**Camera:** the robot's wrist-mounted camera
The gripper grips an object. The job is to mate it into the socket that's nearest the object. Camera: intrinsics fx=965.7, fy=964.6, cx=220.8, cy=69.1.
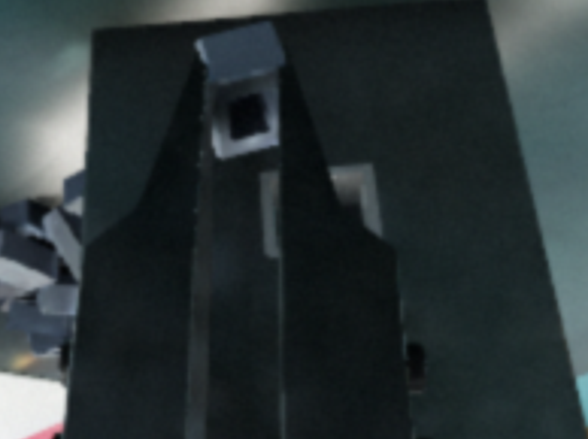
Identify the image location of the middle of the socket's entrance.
(320, 210)
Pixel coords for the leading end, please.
(245, 130)
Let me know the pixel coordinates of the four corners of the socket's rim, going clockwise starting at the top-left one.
(270, 179), (363, 172), (372, 242), (275, 249)
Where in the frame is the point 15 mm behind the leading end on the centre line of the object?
(243, 72)
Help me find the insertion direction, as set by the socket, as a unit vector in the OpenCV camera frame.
[0.10, 0.55, 0.83]
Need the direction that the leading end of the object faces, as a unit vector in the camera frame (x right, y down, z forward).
[0.04, 0.57, 0.82]
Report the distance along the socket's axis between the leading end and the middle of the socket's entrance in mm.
20 mm
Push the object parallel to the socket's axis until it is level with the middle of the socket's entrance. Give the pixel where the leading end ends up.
(254, 190)
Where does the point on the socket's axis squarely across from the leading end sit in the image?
(318, 150)
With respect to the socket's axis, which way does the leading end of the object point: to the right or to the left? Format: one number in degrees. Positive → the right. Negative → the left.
-3
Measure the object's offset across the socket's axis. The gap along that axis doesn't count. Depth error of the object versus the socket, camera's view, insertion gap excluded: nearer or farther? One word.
farther
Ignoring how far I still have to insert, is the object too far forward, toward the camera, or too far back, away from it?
It's too far back.
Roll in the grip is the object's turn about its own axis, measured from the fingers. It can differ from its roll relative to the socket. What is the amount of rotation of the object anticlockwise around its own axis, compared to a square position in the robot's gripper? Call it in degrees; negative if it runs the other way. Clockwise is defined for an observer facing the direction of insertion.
17
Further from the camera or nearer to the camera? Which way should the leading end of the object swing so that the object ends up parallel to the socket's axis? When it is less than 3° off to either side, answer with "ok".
ok
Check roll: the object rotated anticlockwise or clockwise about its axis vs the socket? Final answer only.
anticlockwise
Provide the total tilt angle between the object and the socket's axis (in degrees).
4°
